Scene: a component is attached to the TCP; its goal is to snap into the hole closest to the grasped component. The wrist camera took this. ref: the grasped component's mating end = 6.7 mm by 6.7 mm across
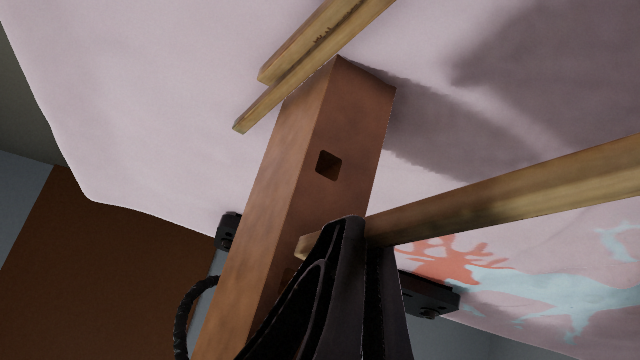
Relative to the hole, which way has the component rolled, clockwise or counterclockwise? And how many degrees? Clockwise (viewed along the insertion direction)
clockwise, 3 degrees
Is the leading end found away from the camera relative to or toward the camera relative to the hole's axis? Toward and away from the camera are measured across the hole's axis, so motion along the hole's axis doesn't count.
away
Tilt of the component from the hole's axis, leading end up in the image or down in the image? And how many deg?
up, 1 degree
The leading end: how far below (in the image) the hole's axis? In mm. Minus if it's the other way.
-9.7
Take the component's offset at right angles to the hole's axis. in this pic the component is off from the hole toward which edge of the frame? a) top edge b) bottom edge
a
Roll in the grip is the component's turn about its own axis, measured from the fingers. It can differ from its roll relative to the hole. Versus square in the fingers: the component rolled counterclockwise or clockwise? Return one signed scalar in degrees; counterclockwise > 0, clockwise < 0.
-2
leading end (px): (304, 250)
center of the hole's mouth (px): (293, 285)
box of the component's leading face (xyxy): [292, 235, 316, 264]
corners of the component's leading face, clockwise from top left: (299, 235), (316, 244), (310, 264), (292, 255)
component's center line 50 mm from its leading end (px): (412, 222)
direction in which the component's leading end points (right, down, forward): [-0.50, 0.24, 0.83]
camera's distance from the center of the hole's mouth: 16.1 cm
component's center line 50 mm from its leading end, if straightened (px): (412, 218)
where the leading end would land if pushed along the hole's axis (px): (292, 253)
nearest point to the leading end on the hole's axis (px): (306, 283)
